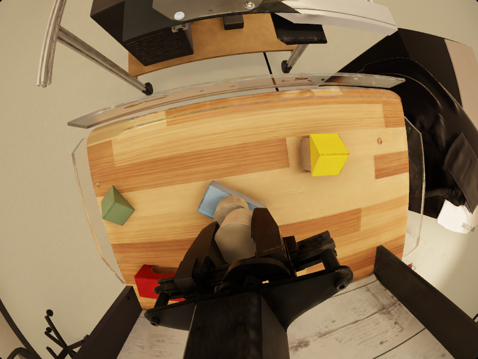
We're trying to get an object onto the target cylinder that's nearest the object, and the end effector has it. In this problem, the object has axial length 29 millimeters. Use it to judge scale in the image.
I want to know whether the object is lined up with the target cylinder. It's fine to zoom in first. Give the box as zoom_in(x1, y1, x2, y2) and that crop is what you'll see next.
zoom_in(180, 180, 290, 290)
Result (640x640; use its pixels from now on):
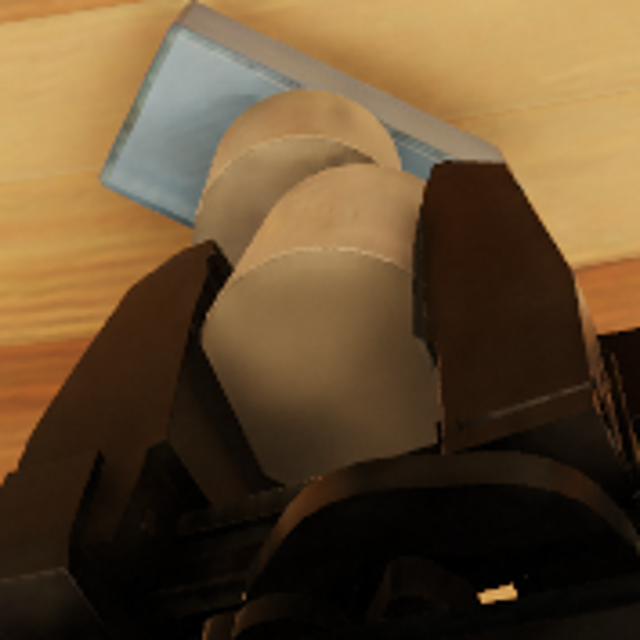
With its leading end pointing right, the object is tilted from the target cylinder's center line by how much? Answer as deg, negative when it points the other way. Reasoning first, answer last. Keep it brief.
Leading end at (367, 273)
20 mm back along its center line: (345, 341)
If it were straight, that would be at (375, 339)
The difference has a component of 29.6 px left
At about 9.36 px/mm, that's 29.6 / 9.36 = 3.2 mm
Its tail end leans asin(3.2 / 20) = 9° that way, so its leading end points right
Answer: 9
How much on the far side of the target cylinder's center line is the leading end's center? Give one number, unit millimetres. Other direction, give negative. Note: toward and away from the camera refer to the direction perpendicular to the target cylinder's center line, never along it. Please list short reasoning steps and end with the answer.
Leading end at (367, 273), target cylinder at (304, 245)
Gap along the axis ≈ 5.6 mm
Pushed straight on, it lands at (366, 258)
Its miss has a component of 15.2 px away from the camera
Scale that way ≈ 7.41 px/mm
Offset = 15.2 / 7.41 = 2.1 mm
Answer: 2.1
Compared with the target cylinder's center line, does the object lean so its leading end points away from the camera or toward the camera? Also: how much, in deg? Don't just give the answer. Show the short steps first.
Leading end at (367, 273)
20 mm back along its center line: (345, 341)
If it were straight, that would be at (375, 339)
The difference has a component of 1.8 px away from the camera
At about 8.49 px/mm, that's 1.8 / 8.49 = 0.2 mm
Its tail end leans asin(0.2 / 20) = 1° that way, so its leading end points toward the camera
Answer: toward, 1°
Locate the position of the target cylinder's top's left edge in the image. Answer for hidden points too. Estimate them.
(191, 249)
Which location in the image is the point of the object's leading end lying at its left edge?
(254, 271)
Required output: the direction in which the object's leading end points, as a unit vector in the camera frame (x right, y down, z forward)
[0.14, -0.14, 0.98]
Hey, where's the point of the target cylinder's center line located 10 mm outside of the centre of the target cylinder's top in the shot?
(303, 273)
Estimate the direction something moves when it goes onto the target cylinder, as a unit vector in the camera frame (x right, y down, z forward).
[-0.02, -0.13, 0.99]
